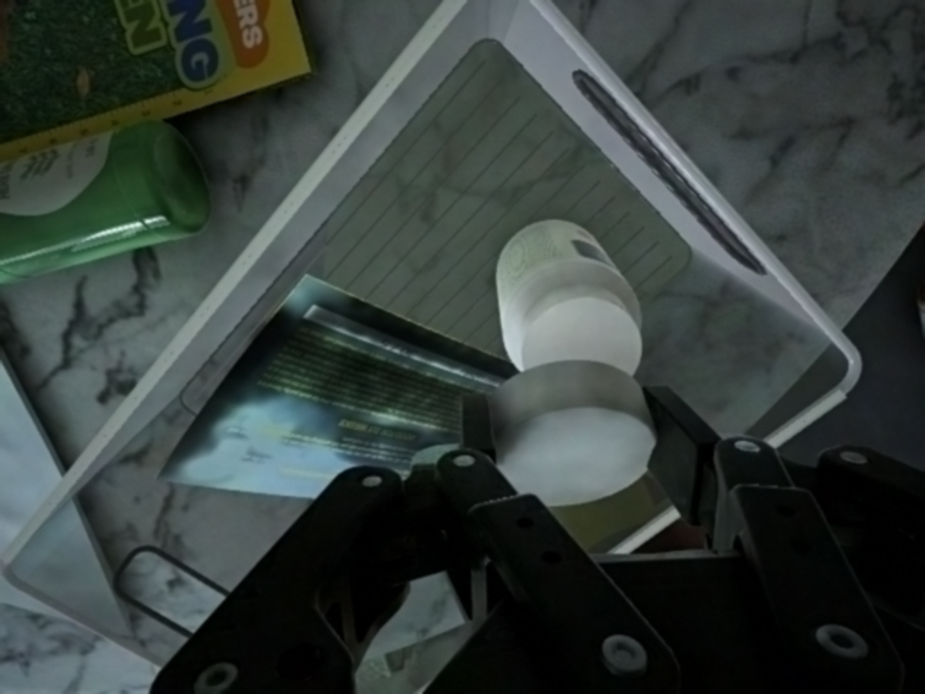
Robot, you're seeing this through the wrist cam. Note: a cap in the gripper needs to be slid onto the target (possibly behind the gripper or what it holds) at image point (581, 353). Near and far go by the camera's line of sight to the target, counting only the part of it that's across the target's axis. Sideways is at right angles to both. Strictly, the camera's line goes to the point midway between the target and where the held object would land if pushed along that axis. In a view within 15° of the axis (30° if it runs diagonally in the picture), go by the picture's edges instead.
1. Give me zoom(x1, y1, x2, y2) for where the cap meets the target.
zoom(340, 250, 650, 560)
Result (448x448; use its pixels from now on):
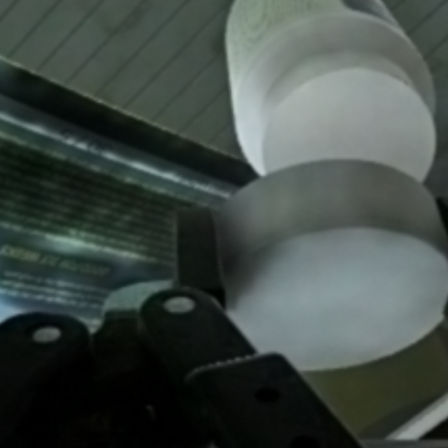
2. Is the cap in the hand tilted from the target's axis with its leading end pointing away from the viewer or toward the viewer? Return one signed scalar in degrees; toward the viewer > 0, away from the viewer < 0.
20.1
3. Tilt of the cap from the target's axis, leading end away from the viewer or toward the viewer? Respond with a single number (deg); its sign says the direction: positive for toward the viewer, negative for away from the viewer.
20.1
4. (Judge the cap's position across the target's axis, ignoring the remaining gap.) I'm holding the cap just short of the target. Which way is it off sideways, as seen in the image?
Left.
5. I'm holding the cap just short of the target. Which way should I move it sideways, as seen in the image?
Right.
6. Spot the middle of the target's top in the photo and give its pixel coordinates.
(348, 149)
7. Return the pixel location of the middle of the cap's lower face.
(319, 240)
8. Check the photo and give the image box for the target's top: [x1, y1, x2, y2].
[262, 68, 436, 224]
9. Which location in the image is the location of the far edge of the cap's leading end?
(345, 303)
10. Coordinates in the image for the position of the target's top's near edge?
(324, 72)
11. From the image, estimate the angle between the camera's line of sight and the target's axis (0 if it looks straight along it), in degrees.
27.1
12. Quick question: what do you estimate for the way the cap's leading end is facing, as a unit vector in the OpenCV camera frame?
[-0.04, -0.70, 0.71]
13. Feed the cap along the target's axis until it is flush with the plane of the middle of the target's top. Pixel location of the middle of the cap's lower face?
(298, 161)
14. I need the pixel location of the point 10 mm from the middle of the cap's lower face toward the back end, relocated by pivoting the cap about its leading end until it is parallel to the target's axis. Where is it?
(326, 268)
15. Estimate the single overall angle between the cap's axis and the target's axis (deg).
20.4
